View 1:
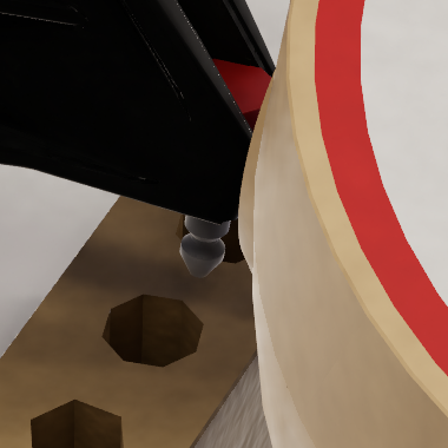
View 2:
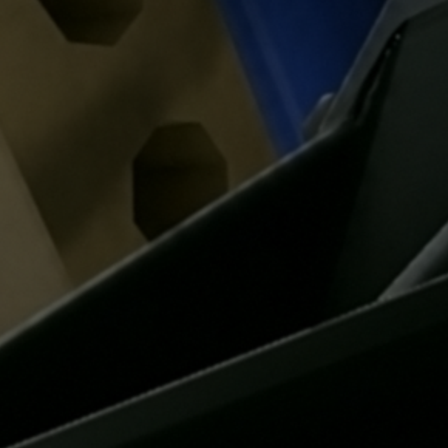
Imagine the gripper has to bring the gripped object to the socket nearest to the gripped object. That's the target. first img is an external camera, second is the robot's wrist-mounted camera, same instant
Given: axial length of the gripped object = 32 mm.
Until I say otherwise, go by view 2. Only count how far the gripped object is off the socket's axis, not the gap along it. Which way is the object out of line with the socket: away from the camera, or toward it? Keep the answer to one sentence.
It is out of line away from the camera.
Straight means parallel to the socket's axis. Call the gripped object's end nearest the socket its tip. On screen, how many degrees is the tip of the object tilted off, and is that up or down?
10°, down
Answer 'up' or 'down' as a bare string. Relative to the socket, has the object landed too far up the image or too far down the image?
up
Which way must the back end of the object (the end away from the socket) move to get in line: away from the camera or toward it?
Away from the camera
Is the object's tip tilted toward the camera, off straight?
No.
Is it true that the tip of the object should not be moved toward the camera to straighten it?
No
